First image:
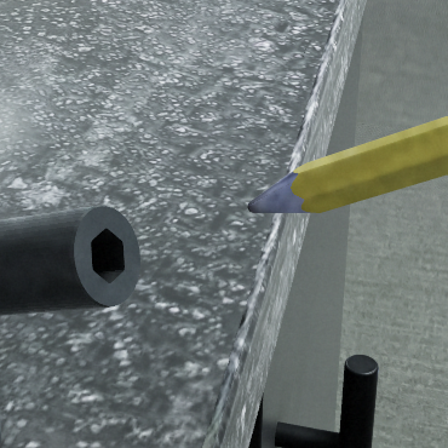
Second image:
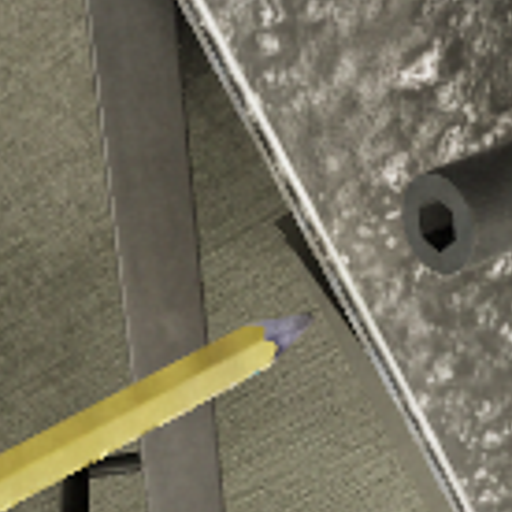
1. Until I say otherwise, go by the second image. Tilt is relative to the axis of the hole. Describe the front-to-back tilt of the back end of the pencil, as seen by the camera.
Leaning toward the camera

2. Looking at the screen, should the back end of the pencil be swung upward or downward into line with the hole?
upward

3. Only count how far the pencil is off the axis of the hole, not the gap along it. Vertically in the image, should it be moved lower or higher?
Higher

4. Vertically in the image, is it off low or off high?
Low
